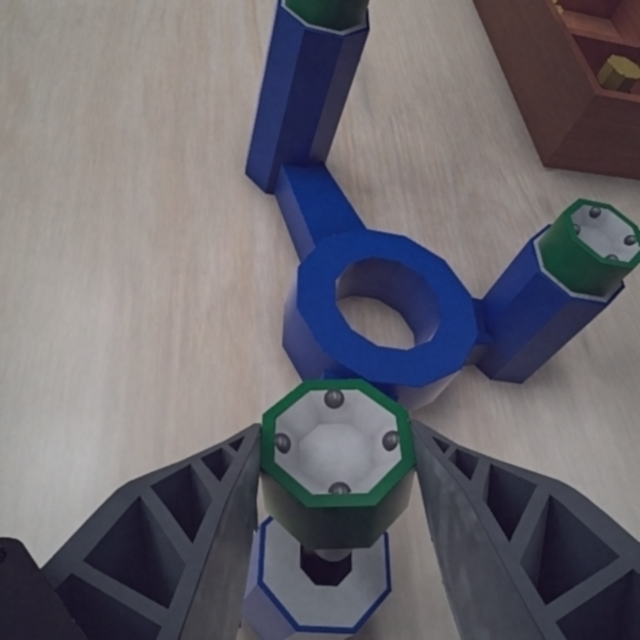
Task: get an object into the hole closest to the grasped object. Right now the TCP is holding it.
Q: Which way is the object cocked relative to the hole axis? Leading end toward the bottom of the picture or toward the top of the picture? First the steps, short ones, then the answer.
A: Leading end at (332, 542)
30 mm back along its center line: (335, 477)
If it were straight, that would be at (370, 506)
The difference has a component of 28.2 px toward the top of the picture
At about 4.66 px/mm, that's 28.2 / 4.66 = 6.1 mm
Its rear end leans asin(6.1 / 30) = 12° that way, so its leading end points toward the bottom of the picture
Final answer: Down
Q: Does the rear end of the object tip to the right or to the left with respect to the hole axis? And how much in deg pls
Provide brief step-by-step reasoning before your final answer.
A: Leading end at (332, 542)
30 mm back along its center line: (335, 477)
If it were straight, that would be at (370, 506)
The difference has a component of 32.2 px to the left
At about 4.54 px/mm, that's 32.2 / 4.54 = 7.1 mm
Its rear end leans asin(7.1 / 30) = 14° that way, so its leading end points to the right
Final answer: 14° left
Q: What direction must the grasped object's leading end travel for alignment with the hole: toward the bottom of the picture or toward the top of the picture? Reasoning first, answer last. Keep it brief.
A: Leading end at (332, 542), hole at (326, 557)
Gap along the axis ≈ 12.3 mm
Pushed straight in, it lands at (320, 554)
Its miss has a component of 2.6 px toward the top of the picture
Scale that way ≈ 3.94 px/mm
Offset = 2.6 / 3.94 = 0.7 mm
Final answer: Down
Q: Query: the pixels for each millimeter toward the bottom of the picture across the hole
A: 3.9
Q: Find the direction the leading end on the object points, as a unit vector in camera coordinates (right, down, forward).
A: [0.00, 0.72, 0.69]
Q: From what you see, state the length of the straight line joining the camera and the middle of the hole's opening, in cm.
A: 17.2 cm
